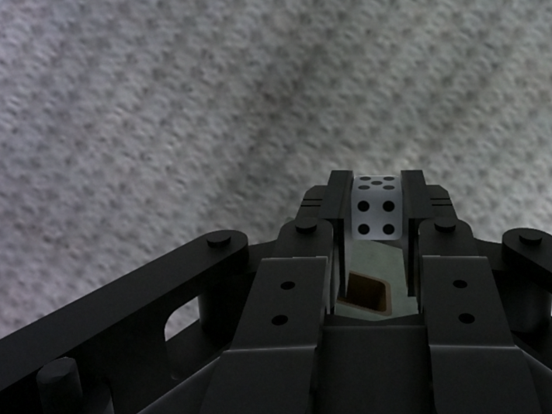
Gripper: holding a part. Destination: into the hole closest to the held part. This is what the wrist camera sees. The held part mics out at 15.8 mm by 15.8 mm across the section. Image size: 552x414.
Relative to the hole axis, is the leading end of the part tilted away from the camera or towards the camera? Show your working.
If it were straight, the part would be seen about 70° from end-on
It's seen about 63° from end-on
Its rear end leans 70 - 63 = 7° towards the camera, so its leading end points away from the camera
=> Away
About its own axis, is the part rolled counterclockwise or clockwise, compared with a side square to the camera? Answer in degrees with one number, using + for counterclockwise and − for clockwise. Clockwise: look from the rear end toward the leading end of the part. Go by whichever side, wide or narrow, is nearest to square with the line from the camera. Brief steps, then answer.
Across its leading end, its midline runs from (352, 229) to (401, 230)
Square to the camera, that would run from (352, 230) to (401, 229)
So it's rolled about 2° clockwise
=> -2
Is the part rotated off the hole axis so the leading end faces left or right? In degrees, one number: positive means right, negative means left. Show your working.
Leading end at (377, 229)
10 mm back along its center line: (376, 200)
If it were straight, that would be at (386, 200)
The difference has a component of 9.2 px left
At about 3.21 px/mm, that's 9.2 / 3.21 = 2.9 mm
Its rear end leans asin(2.9 / 10) = 17° that way, so its leading end points right
=> +17
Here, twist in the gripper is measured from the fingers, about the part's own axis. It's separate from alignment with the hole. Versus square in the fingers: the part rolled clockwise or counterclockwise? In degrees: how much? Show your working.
Across its leading end, its midline runs from (352, 229) to (401, 230)
Square in the fingers, that would run from (352, 230) to (401, 229)
So it's rolled about 1° clockwise
=> 1° clockwise
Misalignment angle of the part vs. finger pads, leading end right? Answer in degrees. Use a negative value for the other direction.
0
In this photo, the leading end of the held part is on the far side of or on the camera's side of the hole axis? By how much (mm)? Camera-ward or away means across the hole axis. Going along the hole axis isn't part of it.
0.2 mm to the camera's side
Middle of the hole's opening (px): (356, 289)
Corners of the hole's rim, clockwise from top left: (330, 267), (385, 282), (386, 313), (324, 296)
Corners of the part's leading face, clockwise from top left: (354, 219), (401, 219), (402, 242), (350, 241)
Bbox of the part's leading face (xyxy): [350, 219, 402, 242]
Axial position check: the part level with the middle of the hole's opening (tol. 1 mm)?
No
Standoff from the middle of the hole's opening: 20.9 mm
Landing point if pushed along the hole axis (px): (357, 289)
